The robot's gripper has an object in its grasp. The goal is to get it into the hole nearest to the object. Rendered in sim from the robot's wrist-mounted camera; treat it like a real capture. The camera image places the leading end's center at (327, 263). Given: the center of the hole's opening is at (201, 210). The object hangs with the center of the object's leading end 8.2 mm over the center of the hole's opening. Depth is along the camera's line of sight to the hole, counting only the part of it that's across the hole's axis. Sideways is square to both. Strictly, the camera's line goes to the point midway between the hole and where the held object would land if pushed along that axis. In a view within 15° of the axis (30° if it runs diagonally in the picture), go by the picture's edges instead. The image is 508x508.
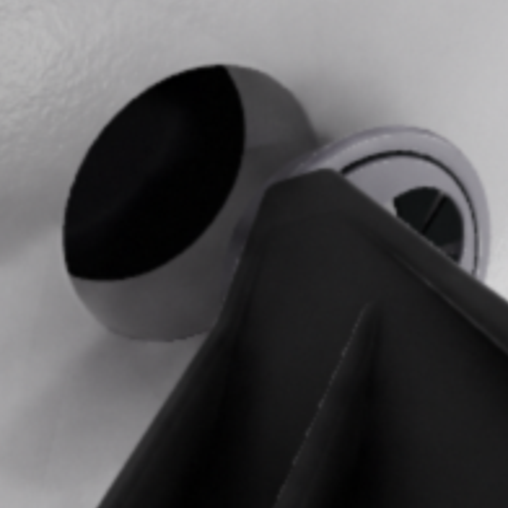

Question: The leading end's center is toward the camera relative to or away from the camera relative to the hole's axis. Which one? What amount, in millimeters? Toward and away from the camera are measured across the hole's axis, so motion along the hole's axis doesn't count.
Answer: away, 26.5 mm
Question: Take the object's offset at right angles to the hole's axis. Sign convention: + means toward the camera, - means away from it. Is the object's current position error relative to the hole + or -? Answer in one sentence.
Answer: The error is -.
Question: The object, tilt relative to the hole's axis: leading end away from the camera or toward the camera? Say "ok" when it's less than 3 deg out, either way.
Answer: away
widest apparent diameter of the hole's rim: 299 px
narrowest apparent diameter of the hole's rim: 224 px
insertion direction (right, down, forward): [-0.62, -0.45, 0.64]
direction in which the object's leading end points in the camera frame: [-0.58, -0.36, 0.73]
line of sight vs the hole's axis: 41 deg
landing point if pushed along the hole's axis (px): (301, 244)
